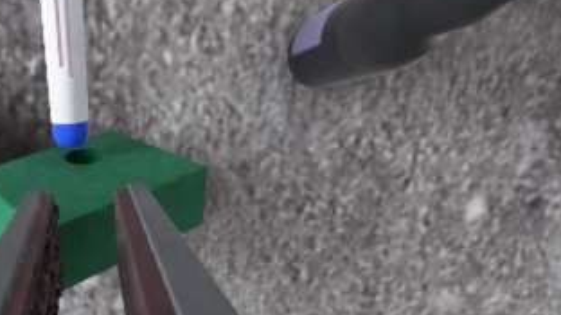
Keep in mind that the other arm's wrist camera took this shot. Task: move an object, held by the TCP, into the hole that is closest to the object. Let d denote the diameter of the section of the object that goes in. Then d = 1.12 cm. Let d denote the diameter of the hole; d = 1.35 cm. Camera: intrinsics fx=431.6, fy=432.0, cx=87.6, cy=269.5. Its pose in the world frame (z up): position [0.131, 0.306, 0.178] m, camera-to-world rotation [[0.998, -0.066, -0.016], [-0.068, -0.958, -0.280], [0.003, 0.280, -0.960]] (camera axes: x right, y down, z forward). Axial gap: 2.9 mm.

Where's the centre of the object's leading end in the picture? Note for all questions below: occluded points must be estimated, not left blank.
[72, 149]

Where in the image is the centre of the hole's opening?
[85, 156]

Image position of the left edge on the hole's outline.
[63, 157]

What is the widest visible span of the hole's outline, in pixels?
43 px

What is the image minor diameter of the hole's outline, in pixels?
16 px

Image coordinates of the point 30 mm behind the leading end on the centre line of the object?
[64, 42]

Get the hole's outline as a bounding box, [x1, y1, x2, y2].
[63, 148, 106, 164]

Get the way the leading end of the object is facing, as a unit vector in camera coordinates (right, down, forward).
[0.05, 0.89, 0.46]

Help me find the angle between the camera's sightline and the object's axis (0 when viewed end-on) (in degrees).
78°

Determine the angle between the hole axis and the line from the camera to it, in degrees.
68°

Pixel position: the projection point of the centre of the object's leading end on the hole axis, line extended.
[84, 147]

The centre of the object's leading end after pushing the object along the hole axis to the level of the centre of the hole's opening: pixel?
[72, 158]

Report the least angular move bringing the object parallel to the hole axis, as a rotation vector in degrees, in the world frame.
[9, 0, 1]

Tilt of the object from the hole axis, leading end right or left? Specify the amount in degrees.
left, 1°

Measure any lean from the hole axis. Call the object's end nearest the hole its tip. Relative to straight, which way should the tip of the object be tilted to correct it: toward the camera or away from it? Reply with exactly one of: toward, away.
away

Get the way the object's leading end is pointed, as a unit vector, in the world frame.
[-0.01, -0.98, -0.19]

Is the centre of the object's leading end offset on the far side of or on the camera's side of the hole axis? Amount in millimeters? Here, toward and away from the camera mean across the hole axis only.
camera's side, 1 mm
